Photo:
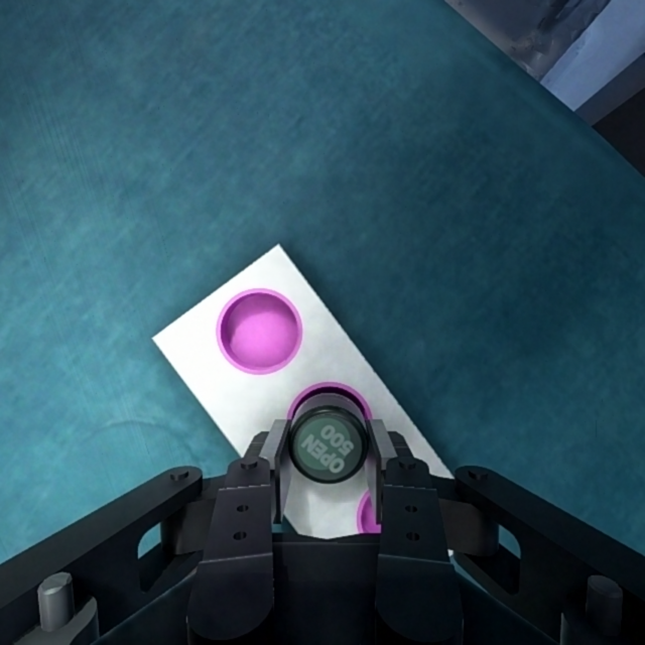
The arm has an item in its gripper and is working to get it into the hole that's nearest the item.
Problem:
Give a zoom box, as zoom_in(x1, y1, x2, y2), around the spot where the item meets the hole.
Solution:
zoom_in(260, 330, 400, 470)
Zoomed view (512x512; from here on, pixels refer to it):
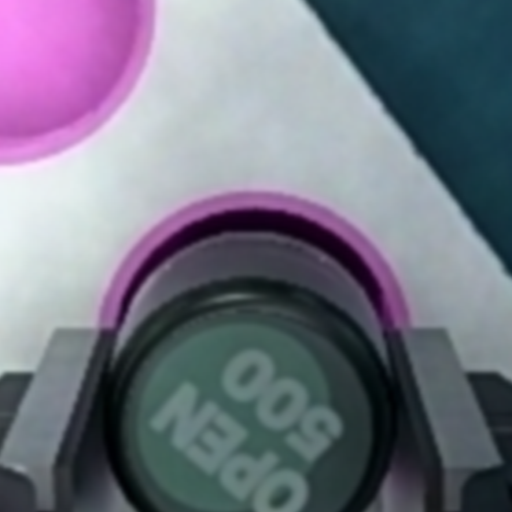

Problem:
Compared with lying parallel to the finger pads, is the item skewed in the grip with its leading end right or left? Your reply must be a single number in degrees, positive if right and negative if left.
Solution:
0

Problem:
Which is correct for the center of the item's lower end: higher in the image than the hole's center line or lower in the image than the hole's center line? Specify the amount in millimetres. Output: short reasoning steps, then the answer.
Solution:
Leading end at (251, 360), hole at (254, 350)
Gap along the axis ≈ 3.7 mm
Pushed straight in, it lands at (250, 351)
Its miss has a component of 1.5 px down in the image
Scale that way ≈ 8.76 px/mm
Offset = 1.5 / 8.76 = 0.2 mm
Final answer: 0.2 mm lower

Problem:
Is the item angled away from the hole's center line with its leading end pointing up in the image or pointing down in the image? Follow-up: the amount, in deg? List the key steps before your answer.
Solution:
Leading end at (251, 360)
10 mm back along its center line: (250, 395)
If it were straight, that would be at (253, 386)
The difference has a component of 9.2 px down in the image
At about 9.58 px/mm, that's 9.2 / 9.58 = 1.0 mm
Its rear end leans asin(1.0 / 10) = 6° that way, so its leading end points up in the image
Final answer: 6 degrees up

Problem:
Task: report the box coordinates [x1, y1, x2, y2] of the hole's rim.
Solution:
[112, 207, 396, 492]

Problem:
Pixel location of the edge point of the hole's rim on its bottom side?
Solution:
(254, 492)

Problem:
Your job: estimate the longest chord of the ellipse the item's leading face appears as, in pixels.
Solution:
266

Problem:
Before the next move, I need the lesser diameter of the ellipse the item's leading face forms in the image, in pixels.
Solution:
256

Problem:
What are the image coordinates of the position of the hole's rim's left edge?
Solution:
(111, 350)

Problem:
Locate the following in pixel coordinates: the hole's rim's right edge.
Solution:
(396, 349)

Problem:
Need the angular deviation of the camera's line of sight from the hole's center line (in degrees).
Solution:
15

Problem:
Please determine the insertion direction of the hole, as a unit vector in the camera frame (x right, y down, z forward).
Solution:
[-0.01, 0.01, 1.00]

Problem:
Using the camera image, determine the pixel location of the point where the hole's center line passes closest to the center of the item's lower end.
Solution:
(255, 358)
